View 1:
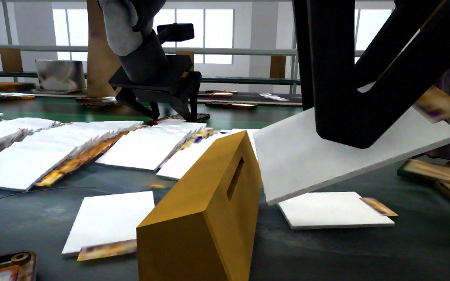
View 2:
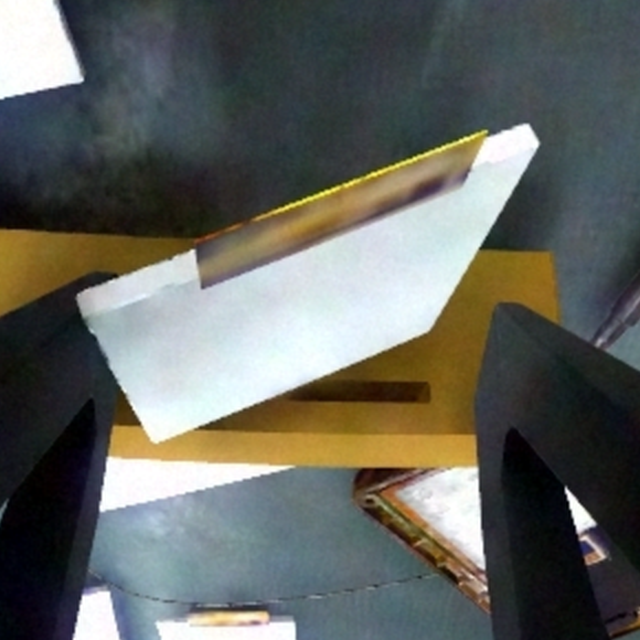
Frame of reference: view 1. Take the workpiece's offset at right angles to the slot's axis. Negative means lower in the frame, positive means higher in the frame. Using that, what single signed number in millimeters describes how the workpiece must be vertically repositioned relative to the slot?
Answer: -1.8 mm
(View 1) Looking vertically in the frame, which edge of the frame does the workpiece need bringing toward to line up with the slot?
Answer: The bottom edge
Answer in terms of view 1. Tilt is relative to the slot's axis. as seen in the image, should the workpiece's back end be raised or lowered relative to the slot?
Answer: it should be lowered.
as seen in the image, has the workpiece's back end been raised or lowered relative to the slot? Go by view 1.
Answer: it's been raised.
